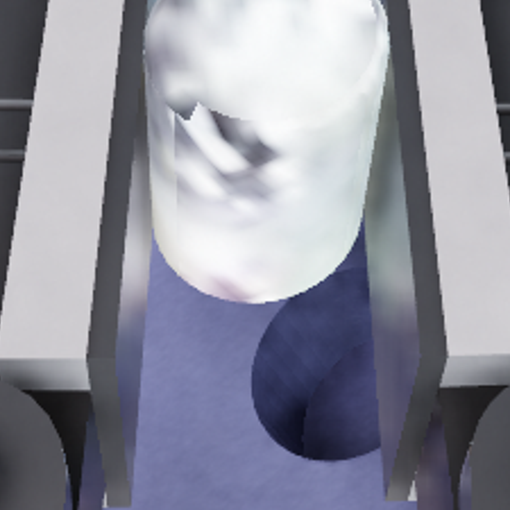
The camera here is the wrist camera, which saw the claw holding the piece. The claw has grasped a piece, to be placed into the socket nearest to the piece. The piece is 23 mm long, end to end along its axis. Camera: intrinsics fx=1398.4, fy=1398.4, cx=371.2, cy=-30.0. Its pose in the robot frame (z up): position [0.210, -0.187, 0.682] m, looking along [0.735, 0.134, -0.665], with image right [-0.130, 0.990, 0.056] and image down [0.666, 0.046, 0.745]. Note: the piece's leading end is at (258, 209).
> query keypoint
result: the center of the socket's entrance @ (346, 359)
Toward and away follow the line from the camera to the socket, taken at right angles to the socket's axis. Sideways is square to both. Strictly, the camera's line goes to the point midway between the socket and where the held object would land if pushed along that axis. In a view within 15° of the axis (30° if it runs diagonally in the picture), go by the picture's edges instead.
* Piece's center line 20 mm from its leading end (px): (268, 58)
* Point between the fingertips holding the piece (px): (263, 61)
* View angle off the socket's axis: 31°
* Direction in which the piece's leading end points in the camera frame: [-0.10, 0.65, 0.75]
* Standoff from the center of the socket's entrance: 22.1 mm
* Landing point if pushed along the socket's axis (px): (345, 330)
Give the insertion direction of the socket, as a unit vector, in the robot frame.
[0.91, 0.42, 0.00]
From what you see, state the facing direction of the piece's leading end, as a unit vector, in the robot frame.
[1.00, 0.04, -0.02]
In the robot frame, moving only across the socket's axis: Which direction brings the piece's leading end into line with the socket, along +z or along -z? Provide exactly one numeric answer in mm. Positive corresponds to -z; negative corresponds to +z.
-2.9
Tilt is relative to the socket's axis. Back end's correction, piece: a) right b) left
b
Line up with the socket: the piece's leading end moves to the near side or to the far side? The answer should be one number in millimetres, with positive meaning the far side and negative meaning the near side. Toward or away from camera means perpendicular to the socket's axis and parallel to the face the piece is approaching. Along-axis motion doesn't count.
-2.5
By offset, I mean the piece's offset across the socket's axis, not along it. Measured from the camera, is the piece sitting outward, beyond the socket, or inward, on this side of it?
Outward
